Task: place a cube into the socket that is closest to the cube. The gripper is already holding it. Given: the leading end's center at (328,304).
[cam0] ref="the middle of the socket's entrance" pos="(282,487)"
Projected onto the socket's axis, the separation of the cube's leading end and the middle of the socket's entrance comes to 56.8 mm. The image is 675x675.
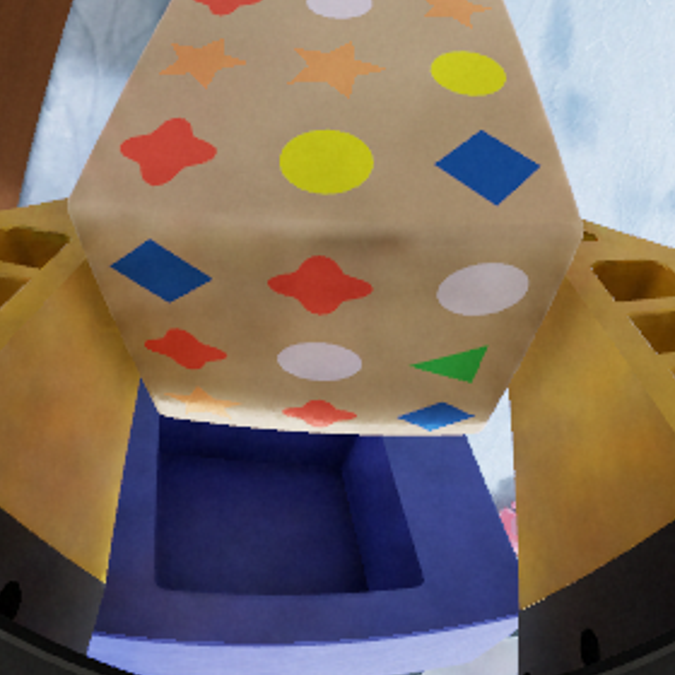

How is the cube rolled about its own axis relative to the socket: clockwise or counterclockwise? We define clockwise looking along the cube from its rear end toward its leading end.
clockwise
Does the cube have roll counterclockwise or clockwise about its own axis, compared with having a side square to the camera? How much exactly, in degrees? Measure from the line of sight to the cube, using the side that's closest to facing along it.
clockwise, 1.9°
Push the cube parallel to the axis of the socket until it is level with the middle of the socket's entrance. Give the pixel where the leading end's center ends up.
(265,462)
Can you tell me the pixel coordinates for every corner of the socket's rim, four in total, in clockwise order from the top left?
(161,385), (372,403), (426,586), (154,588)
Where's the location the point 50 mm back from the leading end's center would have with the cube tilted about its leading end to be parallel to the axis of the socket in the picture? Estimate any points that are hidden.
(412,69)
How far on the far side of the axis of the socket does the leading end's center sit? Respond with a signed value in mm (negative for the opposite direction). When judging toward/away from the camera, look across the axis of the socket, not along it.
5.6
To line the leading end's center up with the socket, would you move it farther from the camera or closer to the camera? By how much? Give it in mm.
closer, 5.6 mm
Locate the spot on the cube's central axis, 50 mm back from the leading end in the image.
(333,102)
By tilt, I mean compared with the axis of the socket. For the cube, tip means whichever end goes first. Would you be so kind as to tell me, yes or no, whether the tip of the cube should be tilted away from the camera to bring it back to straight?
No
